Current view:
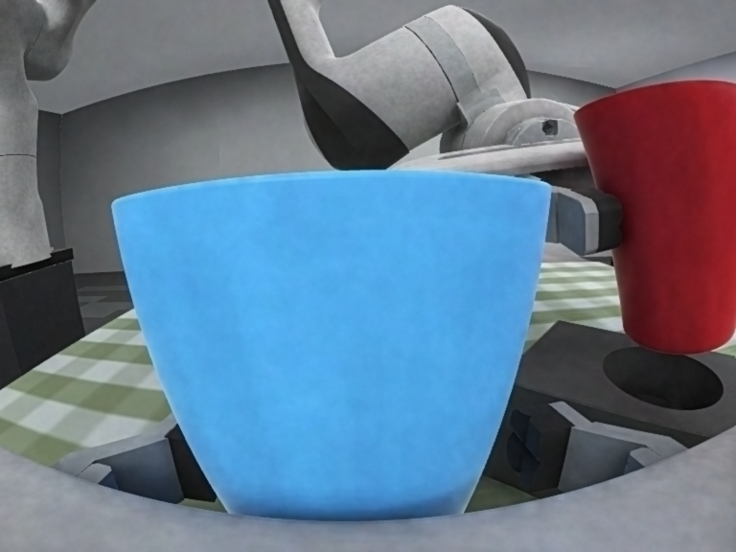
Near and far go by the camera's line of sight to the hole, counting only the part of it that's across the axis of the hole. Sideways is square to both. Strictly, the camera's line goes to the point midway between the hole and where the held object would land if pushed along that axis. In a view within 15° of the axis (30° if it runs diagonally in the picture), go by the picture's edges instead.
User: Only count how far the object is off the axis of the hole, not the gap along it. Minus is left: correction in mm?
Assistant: -2 mm
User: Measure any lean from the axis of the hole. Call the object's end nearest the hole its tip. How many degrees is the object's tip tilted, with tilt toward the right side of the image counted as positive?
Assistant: 9°
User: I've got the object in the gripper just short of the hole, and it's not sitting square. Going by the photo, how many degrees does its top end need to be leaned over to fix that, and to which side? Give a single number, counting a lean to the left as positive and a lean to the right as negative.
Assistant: -9°
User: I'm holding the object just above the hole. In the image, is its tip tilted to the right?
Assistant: Yes
